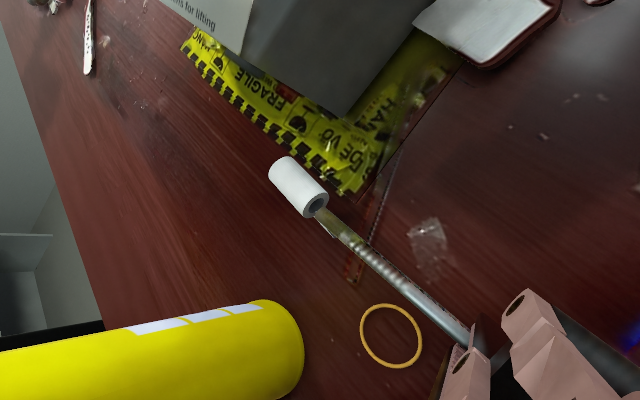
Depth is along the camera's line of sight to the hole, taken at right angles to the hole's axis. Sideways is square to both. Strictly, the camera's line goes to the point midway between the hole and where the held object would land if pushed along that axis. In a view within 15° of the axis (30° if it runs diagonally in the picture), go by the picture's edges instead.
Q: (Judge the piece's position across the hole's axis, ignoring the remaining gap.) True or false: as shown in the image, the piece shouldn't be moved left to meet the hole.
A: True
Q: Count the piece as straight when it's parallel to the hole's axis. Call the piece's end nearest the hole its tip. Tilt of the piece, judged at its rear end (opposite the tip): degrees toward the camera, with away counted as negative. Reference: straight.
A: -5°
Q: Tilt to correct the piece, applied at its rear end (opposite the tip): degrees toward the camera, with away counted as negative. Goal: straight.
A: 5°
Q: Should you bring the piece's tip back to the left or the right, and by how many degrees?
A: The right, 6°
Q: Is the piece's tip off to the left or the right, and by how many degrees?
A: The left, 6°
